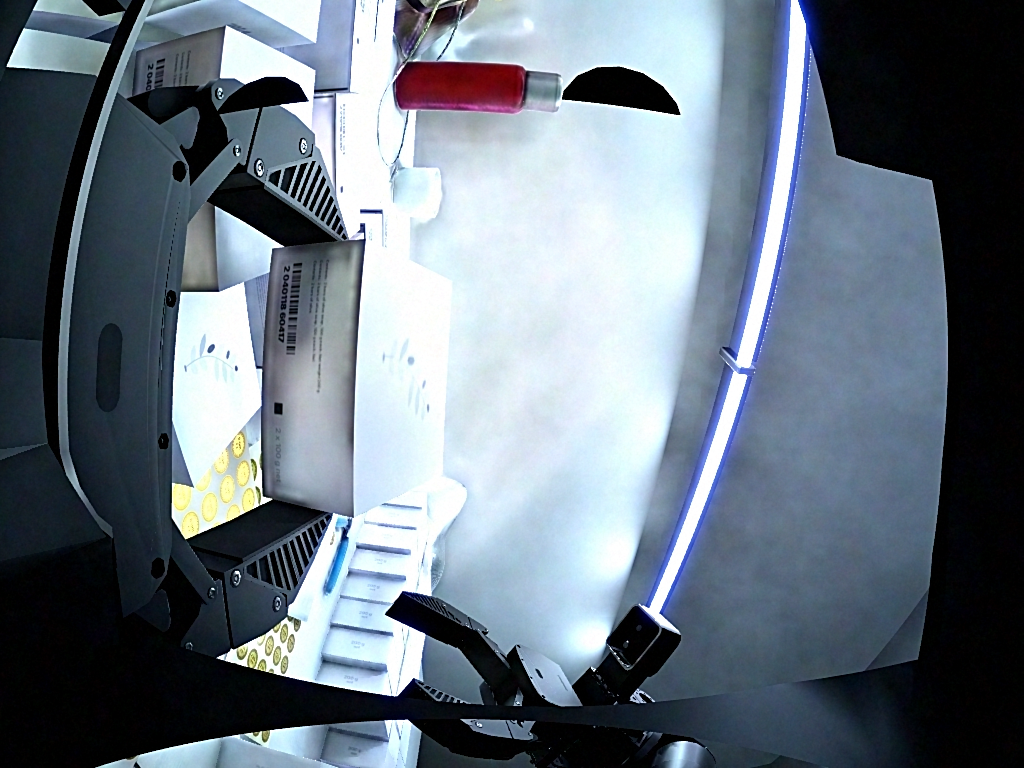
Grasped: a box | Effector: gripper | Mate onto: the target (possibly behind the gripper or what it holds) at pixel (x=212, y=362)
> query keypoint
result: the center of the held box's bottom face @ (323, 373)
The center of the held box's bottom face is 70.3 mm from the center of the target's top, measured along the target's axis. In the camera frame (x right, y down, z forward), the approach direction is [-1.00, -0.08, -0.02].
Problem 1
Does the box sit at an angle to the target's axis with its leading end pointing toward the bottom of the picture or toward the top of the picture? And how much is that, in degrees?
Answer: 1° down
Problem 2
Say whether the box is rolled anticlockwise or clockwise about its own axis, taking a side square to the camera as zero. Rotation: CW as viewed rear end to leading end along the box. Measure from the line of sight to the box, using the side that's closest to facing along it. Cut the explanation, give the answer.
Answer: anticlockwise
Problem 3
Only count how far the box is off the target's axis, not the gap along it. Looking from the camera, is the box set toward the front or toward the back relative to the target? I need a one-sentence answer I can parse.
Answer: It is set toward the front.
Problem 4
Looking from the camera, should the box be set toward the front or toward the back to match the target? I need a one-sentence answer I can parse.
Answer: It should be set toward the back.
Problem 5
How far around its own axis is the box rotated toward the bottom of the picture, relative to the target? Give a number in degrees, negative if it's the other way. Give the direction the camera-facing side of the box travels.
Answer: -26
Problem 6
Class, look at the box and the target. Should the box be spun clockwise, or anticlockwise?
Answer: anticlockwise
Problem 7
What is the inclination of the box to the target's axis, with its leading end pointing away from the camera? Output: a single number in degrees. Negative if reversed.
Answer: 15
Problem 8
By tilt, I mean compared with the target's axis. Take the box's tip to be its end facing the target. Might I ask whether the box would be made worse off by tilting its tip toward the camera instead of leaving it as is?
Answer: No
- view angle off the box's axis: 54°
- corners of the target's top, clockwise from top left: (143, 299), (241, 249), (262, 404), (194, 489)
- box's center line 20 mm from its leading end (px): (358, 375)
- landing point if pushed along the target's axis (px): (205, 363)
